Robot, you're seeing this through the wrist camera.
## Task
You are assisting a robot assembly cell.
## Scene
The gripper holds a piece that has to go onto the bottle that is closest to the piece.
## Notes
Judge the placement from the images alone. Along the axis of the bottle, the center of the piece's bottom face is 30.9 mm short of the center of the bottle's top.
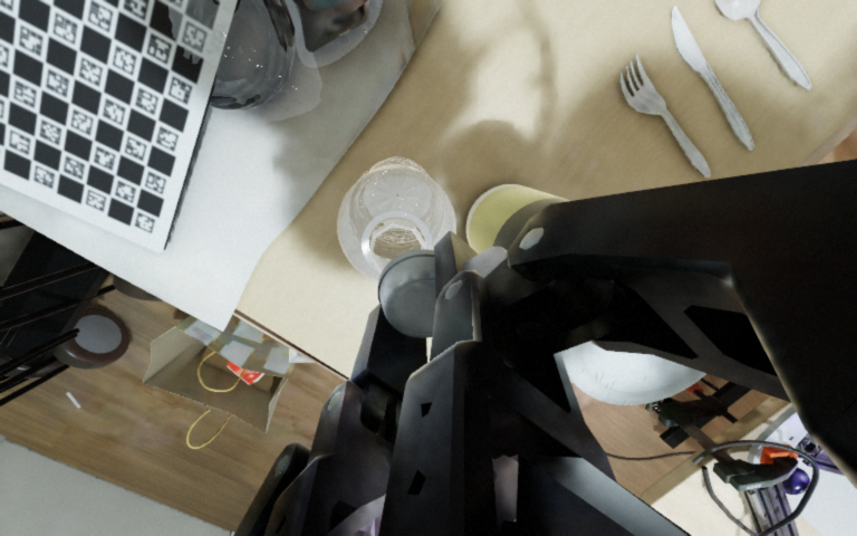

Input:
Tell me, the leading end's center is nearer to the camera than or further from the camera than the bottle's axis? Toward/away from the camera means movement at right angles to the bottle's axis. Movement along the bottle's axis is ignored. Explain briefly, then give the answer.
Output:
Leading end at [422, 287], bottle at [397, 252]
Gap along the axis ≈ 30.9 mm
Pushed straight on, it lands at [417, 259]
Its miss has a component of 8.9 px further from the camera
Scale that way ≈ 2.26 px/mm
Offset = 8.9 / 2.26 = 3.9 mm
Answer: further
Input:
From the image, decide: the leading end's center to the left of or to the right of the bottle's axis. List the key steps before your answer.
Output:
Leading end at [422, 287], bottle at [397, 252]
Gap along the axis ≈ 30.9 mm
Pushed straight on, it lands at [417, 259]
Its miss has a component of 19.1 px to the right
Scale that way ≈ 2.37 px/mm
Offset = 19.1 / 2.37 = 8.1 mm
Answer: right
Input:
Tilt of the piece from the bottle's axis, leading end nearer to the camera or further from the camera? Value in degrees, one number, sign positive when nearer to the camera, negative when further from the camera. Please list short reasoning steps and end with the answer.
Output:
Leading end at [422, 287]
10 mm back along its center line: [425, 305]
If it were straight, that would be at [424, 300]
The difference has a component of 5.6 px further from the camera
At about 2.9 px/mm, that's 5.6 / 2.9 = 1.9 mm
Its rear end leans asin(1.9 / 10) = 11° that way, so its leading end points nearer to the camera
Answer: 11
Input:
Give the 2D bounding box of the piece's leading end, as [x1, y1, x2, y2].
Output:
[377, 249, 465, 321]
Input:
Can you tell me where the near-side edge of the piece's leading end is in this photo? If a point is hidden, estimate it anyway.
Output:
[419, 248]
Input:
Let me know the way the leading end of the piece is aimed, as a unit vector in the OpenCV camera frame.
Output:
[-0.11, -0.51, 0.85]
